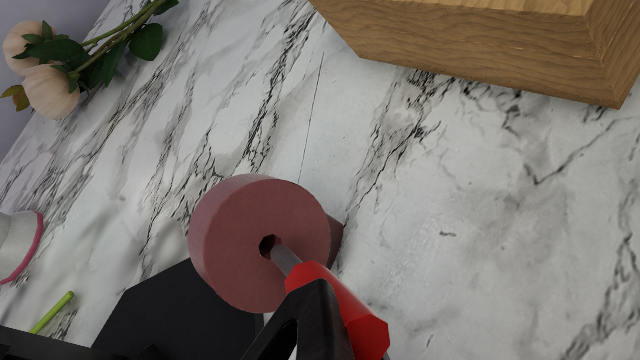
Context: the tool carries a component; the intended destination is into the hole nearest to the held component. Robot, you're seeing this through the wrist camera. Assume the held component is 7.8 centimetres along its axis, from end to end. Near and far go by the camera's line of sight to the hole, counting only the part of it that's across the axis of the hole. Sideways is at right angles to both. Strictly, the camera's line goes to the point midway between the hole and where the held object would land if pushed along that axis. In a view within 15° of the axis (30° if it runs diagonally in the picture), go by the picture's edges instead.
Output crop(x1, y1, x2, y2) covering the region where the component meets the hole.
crop(220, 190, 320, 290)
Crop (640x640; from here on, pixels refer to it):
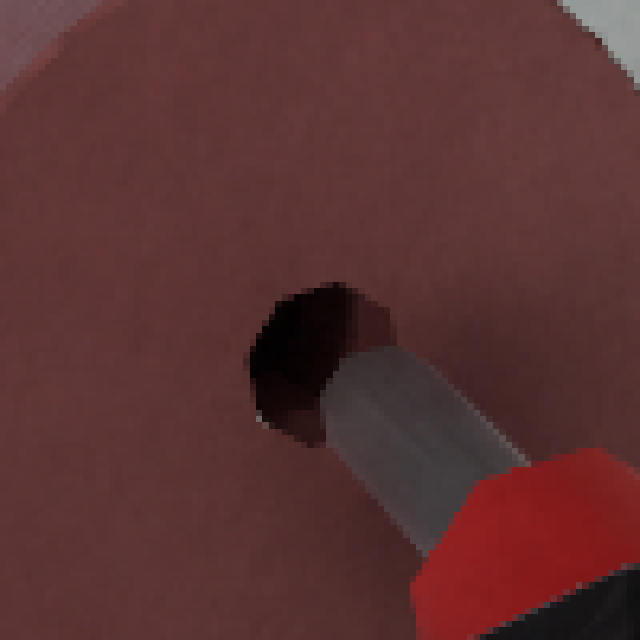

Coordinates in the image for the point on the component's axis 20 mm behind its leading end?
[460, 490]

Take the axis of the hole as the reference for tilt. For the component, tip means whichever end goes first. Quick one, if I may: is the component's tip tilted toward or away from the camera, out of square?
Away

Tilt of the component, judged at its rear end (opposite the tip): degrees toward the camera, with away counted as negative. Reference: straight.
2°

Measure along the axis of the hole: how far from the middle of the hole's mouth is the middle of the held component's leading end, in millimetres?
6 mm

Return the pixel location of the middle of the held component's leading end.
[357, 378]

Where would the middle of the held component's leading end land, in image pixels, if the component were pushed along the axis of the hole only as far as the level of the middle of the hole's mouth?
[320, 357]

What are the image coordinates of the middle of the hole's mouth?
[325, 364]

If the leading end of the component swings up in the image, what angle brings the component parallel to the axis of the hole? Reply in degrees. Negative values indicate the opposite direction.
-7

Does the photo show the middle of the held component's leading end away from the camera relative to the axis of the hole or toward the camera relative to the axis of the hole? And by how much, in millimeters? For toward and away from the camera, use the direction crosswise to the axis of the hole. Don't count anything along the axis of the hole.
1 mm toward

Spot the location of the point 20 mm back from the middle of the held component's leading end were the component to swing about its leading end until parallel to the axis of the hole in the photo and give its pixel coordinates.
[495, 457]

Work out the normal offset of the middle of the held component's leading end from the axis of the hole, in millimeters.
1
